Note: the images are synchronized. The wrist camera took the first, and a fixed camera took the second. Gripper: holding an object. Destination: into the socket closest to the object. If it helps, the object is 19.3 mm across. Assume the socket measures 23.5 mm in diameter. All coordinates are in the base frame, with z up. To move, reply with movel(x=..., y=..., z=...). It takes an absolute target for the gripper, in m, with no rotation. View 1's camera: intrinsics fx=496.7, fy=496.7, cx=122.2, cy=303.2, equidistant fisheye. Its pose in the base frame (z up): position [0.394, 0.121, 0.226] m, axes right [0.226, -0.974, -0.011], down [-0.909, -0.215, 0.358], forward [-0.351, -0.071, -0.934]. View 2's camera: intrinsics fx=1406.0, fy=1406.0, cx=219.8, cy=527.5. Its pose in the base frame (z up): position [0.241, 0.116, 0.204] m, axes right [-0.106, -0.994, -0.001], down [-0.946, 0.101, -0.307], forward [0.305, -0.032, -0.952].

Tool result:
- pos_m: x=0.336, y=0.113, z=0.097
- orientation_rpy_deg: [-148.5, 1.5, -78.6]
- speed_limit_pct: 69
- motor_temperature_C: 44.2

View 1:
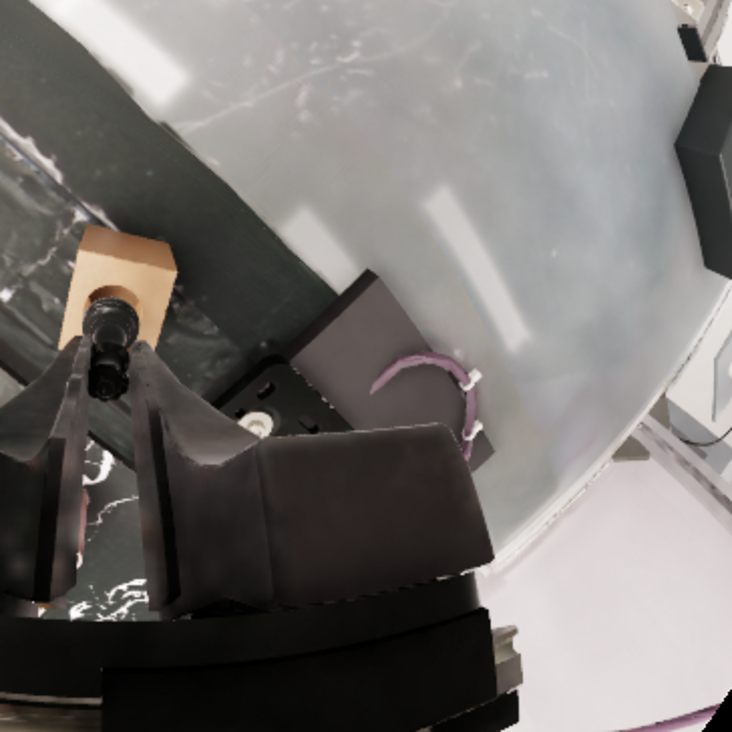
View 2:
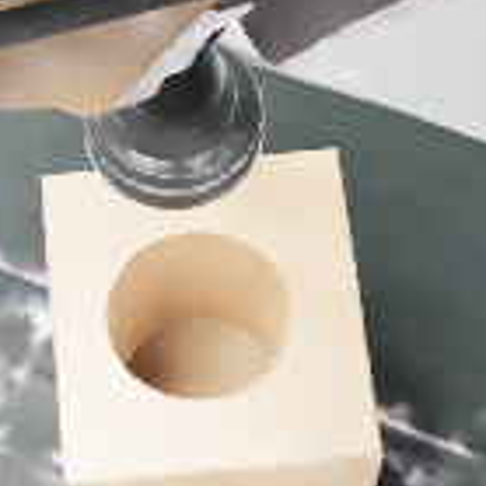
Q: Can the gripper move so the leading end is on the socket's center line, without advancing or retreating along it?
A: movel(x=0.328, y=0.112, z=0.097)
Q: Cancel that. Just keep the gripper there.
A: movel(x=0.336, y=0.113, z=0.097)
